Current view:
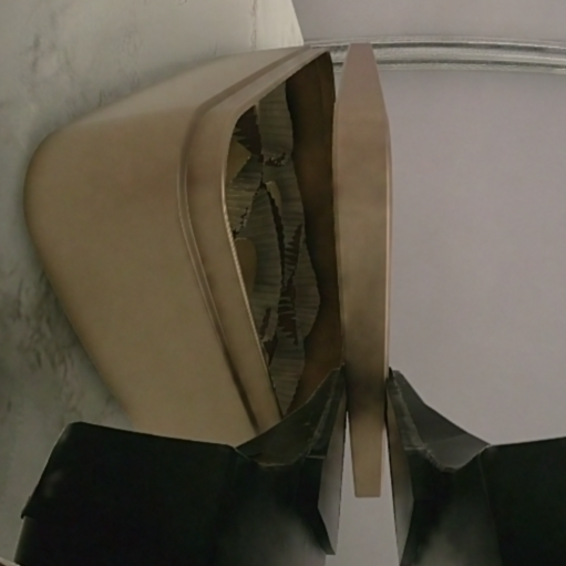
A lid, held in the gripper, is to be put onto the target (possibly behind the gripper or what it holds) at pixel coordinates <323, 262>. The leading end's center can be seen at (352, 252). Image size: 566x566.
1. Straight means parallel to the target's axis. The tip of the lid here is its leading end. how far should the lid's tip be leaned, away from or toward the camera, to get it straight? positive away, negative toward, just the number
+4°

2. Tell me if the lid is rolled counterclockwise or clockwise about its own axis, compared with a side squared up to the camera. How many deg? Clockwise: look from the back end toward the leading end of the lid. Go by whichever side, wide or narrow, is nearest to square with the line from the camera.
Counterclockwise, 34°

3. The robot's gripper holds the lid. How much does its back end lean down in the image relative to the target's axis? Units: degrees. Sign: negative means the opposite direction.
0

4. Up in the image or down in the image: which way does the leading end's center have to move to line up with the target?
Down

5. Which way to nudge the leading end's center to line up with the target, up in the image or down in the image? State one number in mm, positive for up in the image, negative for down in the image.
-4.5

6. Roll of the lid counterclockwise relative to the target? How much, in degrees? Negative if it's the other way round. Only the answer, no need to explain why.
1

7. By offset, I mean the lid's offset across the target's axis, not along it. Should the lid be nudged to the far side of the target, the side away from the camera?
No

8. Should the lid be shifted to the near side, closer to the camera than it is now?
Yes
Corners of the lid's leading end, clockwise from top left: (350, 37), (358, 284), (355, 514), (327, 124)
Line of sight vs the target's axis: 80°
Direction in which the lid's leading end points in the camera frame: [-1.00, 0.02, 0.02]
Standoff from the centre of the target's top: 12.5 mm
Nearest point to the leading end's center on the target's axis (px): (349, 262)
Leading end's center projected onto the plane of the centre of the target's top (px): (327, 253)
